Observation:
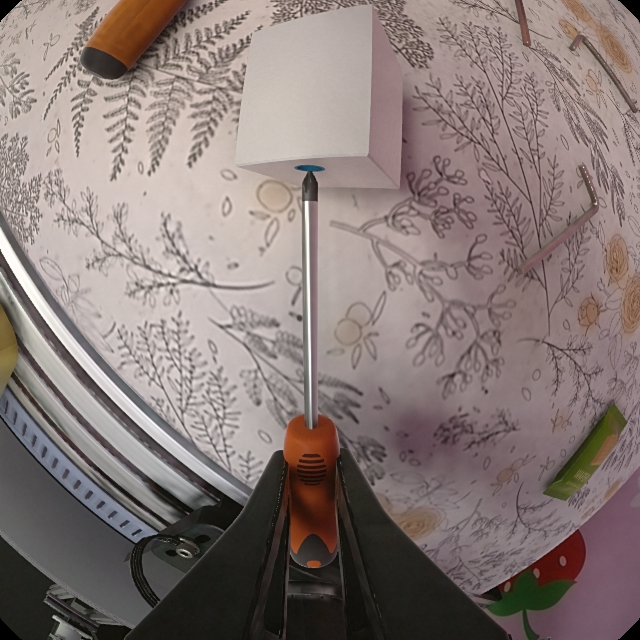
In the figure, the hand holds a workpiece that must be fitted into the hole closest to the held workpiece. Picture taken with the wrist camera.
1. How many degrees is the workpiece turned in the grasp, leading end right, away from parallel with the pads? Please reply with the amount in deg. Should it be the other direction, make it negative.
1
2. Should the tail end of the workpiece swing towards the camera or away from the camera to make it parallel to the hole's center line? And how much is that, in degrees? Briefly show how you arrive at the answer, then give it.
Leading end at [310, 171]
50 mm back along its center line: [310, 362]
If it were straight, that would be at [299, 364]
The difference has a component of 2.6 px away from the camera
At about 1.49 px/mm, that's 2.6 / 1.49 = 1.7 mm
Its tail end leans asin(1.7 / 50) = 2° that way, so its leading end points towards the camera
Answer: Towards, 2°
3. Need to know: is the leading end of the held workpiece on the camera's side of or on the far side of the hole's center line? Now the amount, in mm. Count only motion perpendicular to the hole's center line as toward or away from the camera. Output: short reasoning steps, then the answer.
Leading end at [310, 171], hole at [309, 168]
Gap along the axis ≈ 1.5 mm
Pushed straight in, it lands at [310, 165]
Its miss has a component of 3.0 px towards the camera
Scale that way ≈ 0.9 px/mm
Offset = 3.0 / 0.9 = 3.3 mm
Answer: Camera's side, 3.3 mm
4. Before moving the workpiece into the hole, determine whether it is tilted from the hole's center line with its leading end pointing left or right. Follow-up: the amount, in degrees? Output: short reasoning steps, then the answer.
Leading end at [310, 171]
50 mm back along its center line: [310, 362]
If it were straight, that would be at [299, 364]
The difference has a component of 10.4 px right
At about 3.68 px/mm, that's 10.4 / 3.68 = 2.8 mm
Its tail end leans asin(2.8 / 50) = 3° that way, so its leading end points left
Answer: Left, 3°
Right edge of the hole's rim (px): [322, 169]
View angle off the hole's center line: 77°
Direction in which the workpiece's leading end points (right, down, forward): [0.01, -0.95, -0.30]
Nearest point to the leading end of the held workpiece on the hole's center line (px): [309, 173]
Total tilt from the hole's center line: 4°
